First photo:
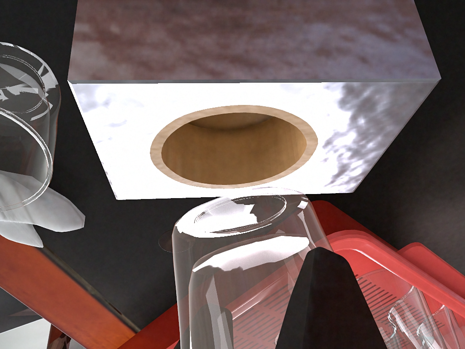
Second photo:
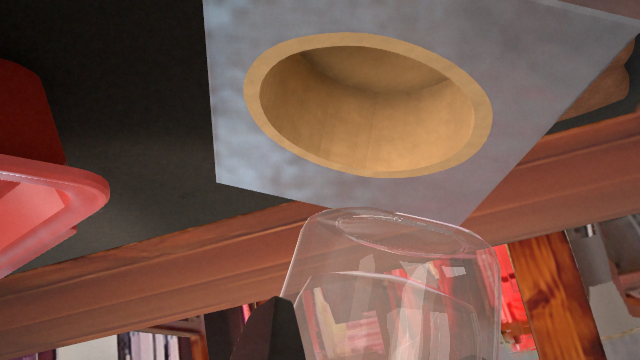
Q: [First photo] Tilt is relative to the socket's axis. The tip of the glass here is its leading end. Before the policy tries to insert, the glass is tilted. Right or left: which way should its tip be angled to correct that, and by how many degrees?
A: Right, 8 degrees
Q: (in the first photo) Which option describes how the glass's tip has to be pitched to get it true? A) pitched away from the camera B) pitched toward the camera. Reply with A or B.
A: A
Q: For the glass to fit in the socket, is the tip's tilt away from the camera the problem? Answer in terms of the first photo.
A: No
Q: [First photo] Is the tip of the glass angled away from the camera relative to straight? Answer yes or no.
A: no
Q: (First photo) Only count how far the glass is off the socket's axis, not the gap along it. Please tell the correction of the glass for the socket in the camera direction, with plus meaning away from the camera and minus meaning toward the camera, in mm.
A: +14 mm
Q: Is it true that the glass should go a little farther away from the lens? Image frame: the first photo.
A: Yes
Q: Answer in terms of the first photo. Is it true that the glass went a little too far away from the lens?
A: No
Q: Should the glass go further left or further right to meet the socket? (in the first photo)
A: left
